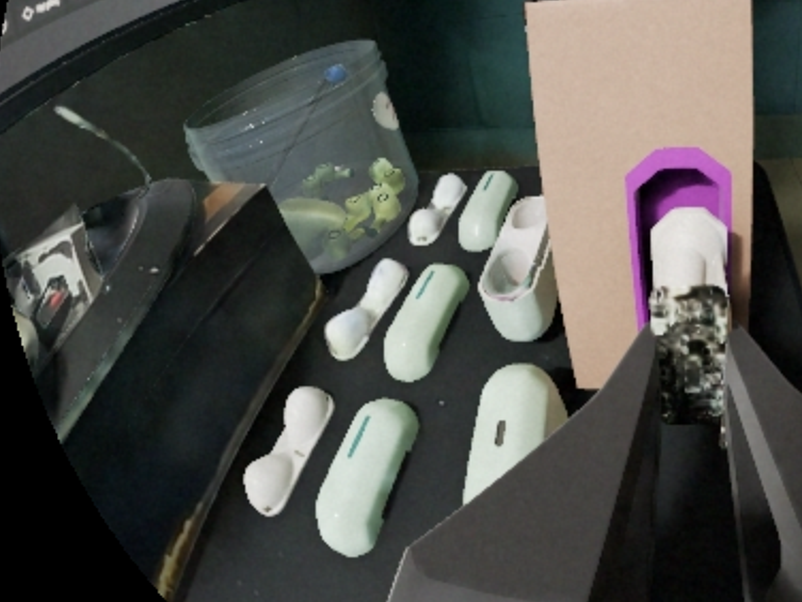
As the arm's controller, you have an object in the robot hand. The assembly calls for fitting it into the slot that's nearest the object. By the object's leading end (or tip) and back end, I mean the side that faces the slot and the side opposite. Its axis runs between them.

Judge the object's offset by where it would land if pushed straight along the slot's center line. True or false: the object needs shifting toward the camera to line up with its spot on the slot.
True

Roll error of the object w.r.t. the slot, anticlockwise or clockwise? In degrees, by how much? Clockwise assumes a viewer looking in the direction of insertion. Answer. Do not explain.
0.6° clockwise

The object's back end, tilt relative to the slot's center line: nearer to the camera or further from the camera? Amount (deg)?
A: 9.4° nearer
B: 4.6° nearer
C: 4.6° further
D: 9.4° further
C

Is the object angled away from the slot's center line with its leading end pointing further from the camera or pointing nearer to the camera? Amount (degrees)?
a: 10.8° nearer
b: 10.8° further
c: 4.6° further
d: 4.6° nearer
d

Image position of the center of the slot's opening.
(682, 276)

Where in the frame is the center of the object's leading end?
(690, 303)

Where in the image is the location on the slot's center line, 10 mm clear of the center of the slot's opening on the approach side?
(682, 296)

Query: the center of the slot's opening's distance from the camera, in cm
12.7 cm

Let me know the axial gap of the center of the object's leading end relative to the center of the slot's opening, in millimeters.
8.5

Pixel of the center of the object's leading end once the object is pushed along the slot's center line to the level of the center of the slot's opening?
(689, 286)
